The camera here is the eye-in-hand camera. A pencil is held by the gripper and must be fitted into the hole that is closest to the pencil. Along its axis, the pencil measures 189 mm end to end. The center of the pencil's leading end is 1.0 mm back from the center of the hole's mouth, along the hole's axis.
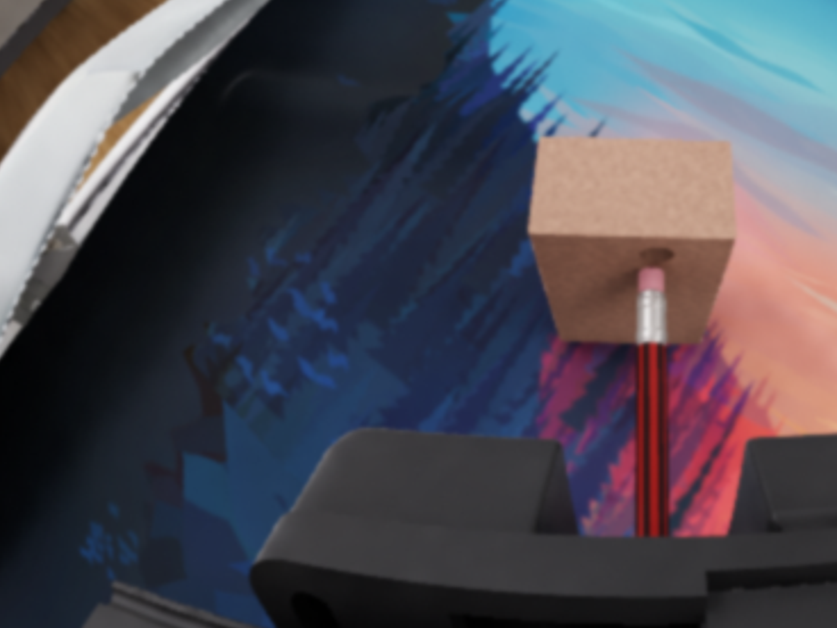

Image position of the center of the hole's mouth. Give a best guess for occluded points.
[657, 254]
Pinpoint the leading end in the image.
[651, 271]
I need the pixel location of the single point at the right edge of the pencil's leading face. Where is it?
[664, 271]
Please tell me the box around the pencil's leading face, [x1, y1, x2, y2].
[638, 266, 664, 276]
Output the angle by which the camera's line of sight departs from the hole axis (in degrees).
64.4 degrees
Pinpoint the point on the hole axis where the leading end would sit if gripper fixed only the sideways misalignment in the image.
[657, 258]
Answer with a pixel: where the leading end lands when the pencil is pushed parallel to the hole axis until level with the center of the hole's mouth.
[651, 268]
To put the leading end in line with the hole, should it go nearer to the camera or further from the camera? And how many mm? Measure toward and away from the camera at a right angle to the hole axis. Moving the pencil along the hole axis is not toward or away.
nearer, 8.7 mm
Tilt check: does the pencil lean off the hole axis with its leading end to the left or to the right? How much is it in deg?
left, 0.8 degrees
